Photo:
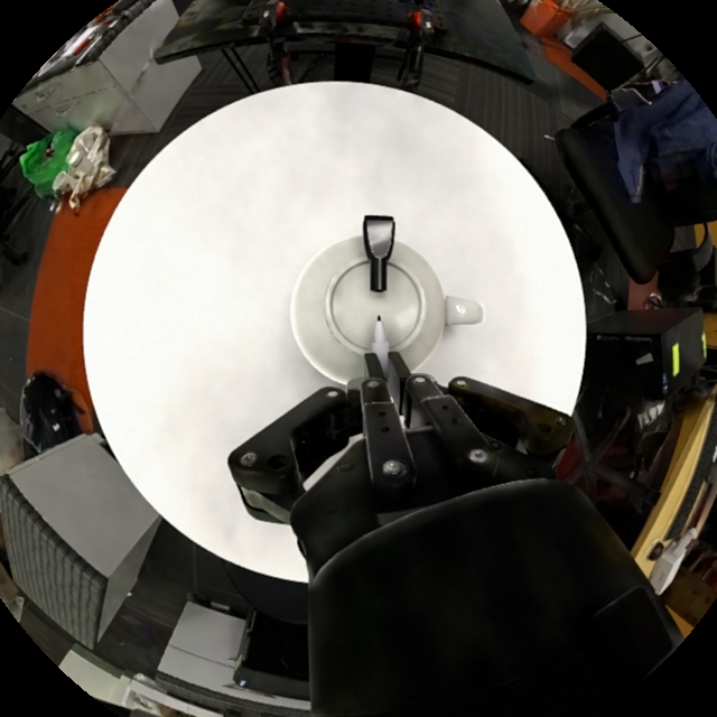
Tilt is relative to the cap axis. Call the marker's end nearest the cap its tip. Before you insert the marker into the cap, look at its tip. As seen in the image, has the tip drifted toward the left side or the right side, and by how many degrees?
The left side, 4 degrees
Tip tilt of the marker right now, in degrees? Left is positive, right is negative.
+4°
